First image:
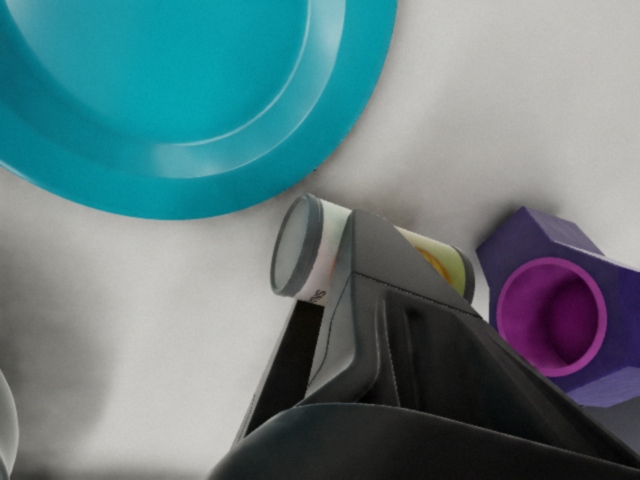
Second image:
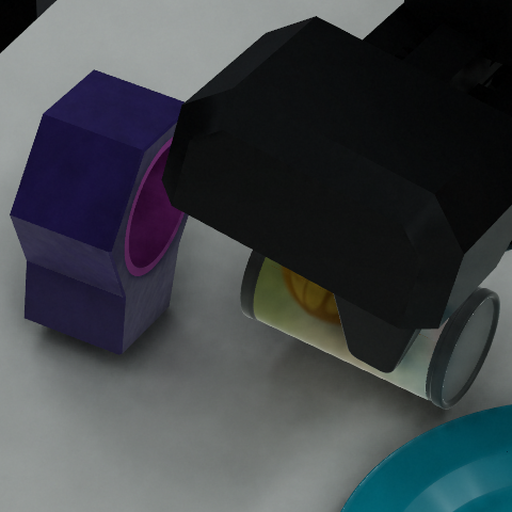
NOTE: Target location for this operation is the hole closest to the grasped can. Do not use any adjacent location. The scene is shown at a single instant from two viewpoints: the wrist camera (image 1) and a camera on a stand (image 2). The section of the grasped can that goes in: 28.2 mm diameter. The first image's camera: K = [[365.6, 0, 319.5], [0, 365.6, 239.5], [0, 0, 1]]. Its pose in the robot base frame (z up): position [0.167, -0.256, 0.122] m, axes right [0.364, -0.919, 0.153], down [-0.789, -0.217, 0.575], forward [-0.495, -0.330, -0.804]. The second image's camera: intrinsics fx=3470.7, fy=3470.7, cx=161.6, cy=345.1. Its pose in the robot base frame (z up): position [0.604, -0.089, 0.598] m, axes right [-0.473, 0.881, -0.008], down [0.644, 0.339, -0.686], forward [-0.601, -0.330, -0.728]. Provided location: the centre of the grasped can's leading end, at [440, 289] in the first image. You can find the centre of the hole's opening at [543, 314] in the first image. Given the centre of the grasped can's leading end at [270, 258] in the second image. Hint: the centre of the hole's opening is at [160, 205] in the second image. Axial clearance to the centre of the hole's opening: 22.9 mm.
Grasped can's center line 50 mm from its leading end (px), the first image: [290, 246]
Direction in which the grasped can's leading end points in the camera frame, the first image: [0.90, 0.27, 0.34]
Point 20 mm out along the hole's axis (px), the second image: [240, 234]
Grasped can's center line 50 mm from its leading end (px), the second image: [468, 345]
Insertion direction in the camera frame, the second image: [-0.88, -0.34, 0.33]
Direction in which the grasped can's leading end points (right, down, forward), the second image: [-0.85, -0.39, 0.35]
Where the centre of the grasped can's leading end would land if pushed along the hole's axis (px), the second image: [180, 224]
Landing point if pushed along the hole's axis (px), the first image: [496, 301]
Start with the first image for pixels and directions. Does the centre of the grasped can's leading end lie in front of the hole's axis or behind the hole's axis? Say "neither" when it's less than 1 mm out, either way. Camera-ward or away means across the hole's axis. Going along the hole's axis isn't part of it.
Behind
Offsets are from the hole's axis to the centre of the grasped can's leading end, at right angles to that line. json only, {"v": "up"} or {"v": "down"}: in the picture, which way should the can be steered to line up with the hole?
{"v": "down"}
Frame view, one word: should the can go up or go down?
down
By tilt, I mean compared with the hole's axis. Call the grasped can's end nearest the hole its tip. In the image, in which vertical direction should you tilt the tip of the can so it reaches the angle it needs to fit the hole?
Up
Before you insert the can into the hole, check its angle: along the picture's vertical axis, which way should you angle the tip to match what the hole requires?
Up
